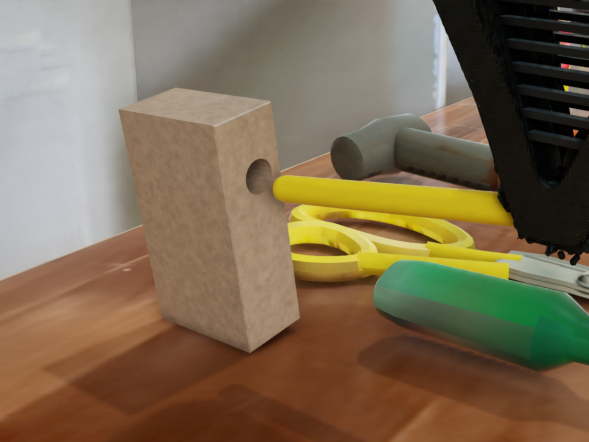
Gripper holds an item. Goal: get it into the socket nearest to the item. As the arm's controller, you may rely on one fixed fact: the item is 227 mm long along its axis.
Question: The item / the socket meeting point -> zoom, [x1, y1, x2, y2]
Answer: [230, 110, 360, 240]
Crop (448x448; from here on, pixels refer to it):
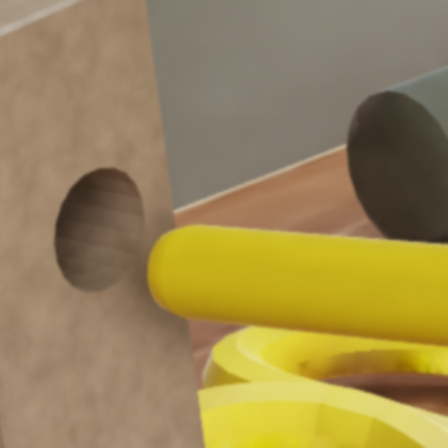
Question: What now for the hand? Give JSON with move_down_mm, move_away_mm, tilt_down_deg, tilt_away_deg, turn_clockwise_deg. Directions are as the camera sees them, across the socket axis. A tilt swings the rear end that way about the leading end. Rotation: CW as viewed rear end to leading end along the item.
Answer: {"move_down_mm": -2.1, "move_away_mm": -0.4, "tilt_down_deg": 5, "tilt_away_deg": 1, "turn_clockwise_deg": 0}
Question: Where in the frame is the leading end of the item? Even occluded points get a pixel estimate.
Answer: [166, 269]
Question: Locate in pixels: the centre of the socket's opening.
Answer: [100, 230]
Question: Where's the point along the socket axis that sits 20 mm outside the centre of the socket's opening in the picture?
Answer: [276, 268]
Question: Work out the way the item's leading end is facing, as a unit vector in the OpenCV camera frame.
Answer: [-0.76, -0.10, 0.65]
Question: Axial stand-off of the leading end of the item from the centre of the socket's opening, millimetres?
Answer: 8.0 mm
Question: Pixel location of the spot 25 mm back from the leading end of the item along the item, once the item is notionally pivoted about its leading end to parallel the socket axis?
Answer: [399, 322]
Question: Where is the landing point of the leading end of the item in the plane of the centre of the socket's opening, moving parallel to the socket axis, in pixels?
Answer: [98, 254]
